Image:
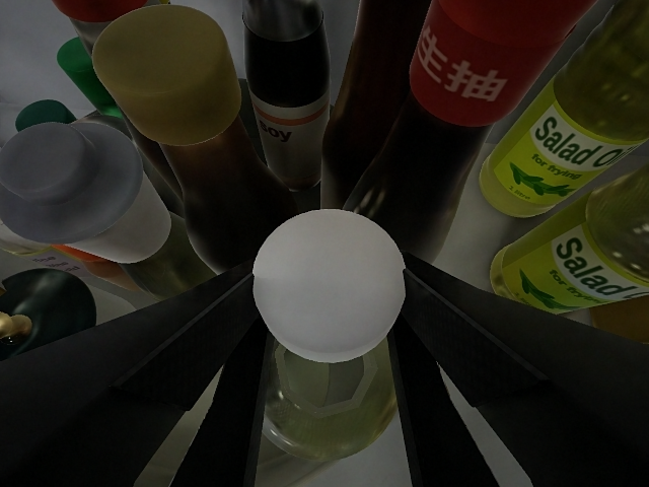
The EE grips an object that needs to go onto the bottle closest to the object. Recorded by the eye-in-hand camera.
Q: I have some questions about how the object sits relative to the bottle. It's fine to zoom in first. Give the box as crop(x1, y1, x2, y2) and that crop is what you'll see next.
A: crop(190, 137, 540, 487)
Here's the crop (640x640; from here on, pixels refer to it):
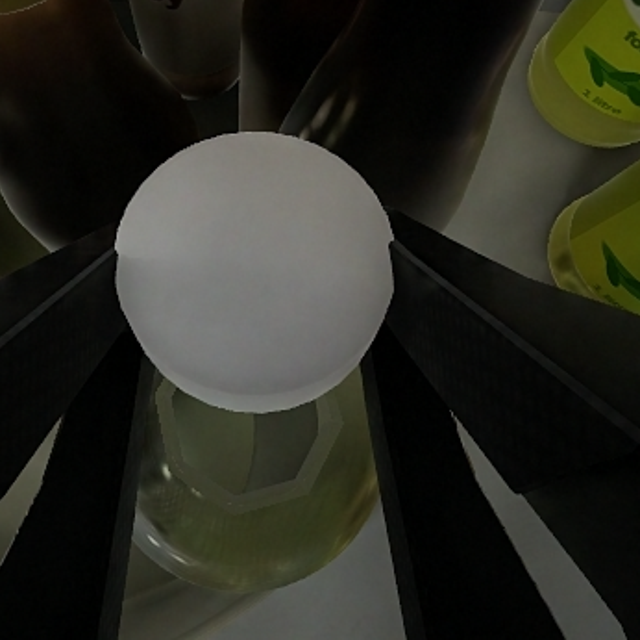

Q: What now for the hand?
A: Swing the object's back end 2.0 deg to the right and 9.8 deg toward the bottom of the picture, pivoting on its bottom. Shift the object 14.3 mm toward the bottom of the picture. Then slide it straight on.
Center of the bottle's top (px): (248, 408)
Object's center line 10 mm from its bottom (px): (254, 248)
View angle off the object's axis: 22.8 deg
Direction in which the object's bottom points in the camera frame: [0.02, 0.52, 0.85]

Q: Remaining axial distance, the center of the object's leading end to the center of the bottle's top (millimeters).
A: Unclear from nearly end-on: roughly 8 to 19 mm. A side view would help.
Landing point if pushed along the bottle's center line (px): (252, 304)
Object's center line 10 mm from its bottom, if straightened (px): (258, 263)
